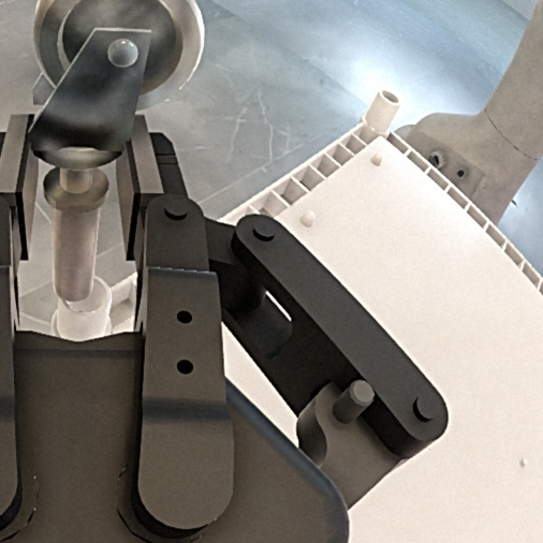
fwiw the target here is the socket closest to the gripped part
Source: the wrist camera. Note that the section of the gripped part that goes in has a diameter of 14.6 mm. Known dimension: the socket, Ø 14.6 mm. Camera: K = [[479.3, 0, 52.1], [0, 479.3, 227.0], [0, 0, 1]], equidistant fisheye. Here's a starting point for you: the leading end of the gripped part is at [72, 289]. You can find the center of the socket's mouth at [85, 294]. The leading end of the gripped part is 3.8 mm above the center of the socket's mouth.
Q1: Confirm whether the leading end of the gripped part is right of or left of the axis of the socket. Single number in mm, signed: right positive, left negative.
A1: -5

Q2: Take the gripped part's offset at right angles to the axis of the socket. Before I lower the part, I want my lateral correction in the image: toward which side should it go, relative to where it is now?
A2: The right.

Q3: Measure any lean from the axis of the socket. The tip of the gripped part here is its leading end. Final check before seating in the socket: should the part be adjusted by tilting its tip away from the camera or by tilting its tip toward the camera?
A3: It should be adjusted by tilting its tip 4° away from the camera.

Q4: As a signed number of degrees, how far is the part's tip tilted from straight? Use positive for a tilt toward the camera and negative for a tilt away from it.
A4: +4°

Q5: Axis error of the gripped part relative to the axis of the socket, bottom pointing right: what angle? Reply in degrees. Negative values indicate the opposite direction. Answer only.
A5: 1

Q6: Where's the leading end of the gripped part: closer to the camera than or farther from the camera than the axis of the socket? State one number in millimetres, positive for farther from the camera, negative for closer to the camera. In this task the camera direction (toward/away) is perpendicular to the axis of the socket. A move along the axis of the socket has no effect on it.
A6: -1

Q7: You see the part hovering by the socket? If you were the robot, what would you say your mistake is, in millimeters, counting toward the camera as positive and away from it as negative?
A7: +1 mm
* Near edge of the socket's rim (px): [83, 312]
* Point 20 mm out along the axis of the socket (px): [89, 265]
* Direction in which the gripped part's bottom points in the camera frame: [0.00, 0.67, 0.74]
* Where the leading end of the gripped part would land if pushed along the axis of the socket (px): [72, 294]
